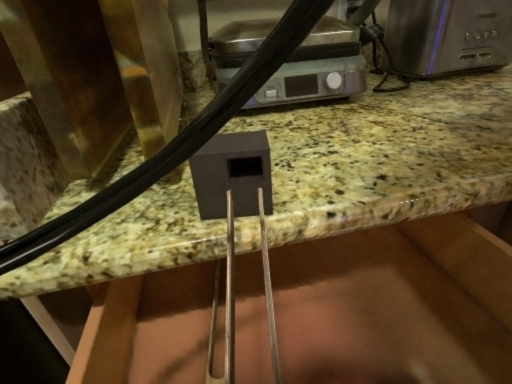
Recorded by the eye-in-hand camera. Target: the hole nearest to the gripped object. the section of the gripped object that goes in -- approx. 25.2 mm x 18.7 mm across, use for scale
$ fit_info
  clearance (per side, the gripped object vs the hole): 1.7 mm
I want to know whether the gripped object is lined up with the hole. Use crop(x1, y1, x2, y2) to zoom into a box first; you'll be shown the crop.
crop(110, 130, 350, 370)
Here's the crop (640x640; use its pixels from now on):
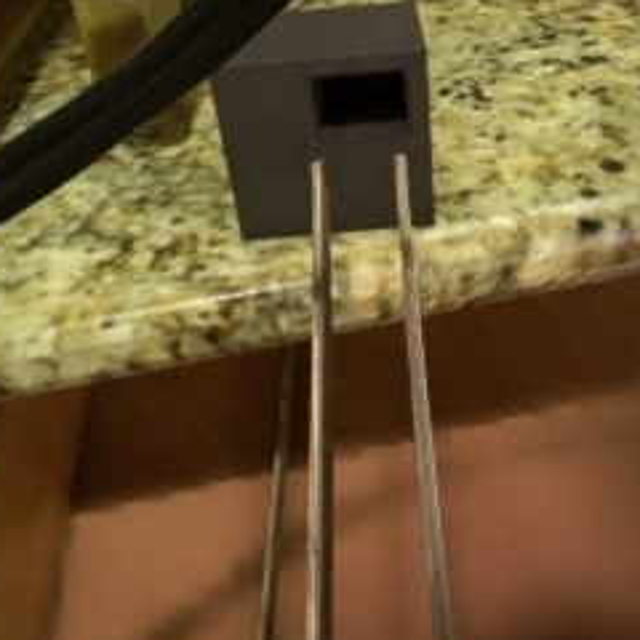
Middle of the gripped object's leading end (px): (361, 178)
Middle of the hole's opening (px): (361, 107)
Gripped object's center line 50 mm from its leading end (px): (367, 334)
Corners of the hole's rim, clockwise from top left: (310, 77), (405, 69), (409, 134), (318, 142)
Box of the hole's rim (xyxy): [310, 69, 409, 142]
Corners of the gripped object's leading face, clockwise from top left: (312, 158), (404, 151), (407, 196), (319, 203)
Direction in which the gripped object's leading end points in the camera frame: [-0.06, -0.70, 0.71]
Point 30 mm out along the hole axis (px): (363, 155)
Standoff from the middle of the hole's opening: 31.0 mm
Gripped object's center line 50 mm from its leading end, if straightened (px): (365, 297)
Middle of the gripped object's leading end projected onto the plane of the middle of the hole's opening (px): (359, 126)
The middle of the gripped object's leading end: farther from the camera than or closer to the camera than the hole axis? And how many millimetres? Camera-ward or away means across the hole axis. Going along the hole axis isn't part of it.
Farther, 6.5 mm
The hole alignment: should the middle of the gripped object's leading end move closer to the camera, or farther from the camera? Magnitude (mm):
Closer, 6.5 mm
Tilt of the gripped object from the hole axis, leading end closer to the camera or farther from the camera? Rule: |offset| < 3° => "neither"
Closer
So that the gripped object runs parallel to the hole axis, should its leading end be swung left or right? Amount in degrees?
0°
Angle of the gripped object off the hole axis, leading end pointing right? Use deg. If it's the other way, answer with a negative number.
0
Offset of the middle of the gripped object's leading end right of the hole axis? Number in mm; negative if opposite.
-0.9
